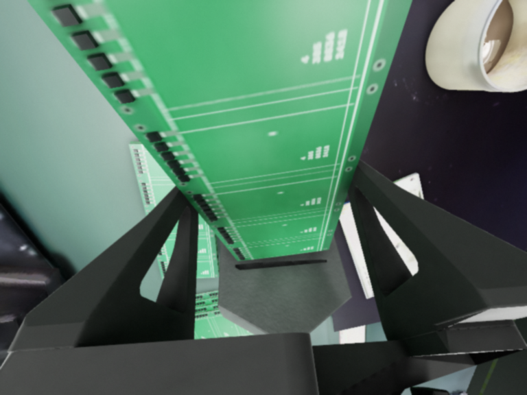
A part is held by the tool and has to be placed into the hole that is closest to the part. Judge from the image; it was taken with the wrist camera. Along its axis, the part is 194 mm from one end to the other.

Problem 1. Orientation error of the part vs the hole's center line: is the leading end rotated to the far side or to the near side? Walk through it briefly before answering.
If it were straight, the part would be seen about 25° from end-on
It's seen about 17° from end-on
Its rear end leans 25 - 17 = 8° to the near side, so its leading end points to the far side
Final answer: far side
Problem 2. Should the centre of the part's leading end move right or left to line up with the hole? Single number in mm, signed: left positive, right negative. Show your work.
Leading end at [282, 255], hole at [281, 263]
Gap along the axis ≈ 9.5 mm
Pushed straight in, it lands at [281, 259]
Its miss has a component of 1.3 px left
Scale that way ≈ 1.12 px/mm
Offset = 1.3 / 1.12 = 1.2 mm
Final answer: -1.2
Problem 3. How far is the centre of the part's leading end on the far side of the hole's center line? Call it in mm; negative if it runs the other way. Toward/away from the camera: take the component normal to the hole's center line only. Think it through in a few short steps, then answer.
Leading end at [282, 255], hole at [281, 263]
Gap along the axis ≈ 9.5 mm
Pushed straight in, it lands at [281, 259]
Its miss has a component of 3.8 px to the far side
Scale that way ≈ 1.05 px/mm
Offset = 3.8 / 1.05 = 3.6 mm
Final answer: 3.6
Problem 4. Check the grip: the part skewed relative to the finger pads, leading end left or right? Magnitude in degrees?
0°
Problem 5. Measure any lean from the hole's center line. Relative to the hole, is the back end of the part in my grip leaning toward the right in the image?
No
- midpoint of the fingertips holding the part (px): [267, 175]
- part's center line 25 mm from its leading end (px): [280, 245]
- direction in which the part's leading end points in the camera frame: [0.13, 0.52, 0.84]
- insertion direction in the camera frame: [-0.04, 0.61, 0.79]
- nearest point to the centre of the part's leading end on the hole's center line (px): [282, 259]
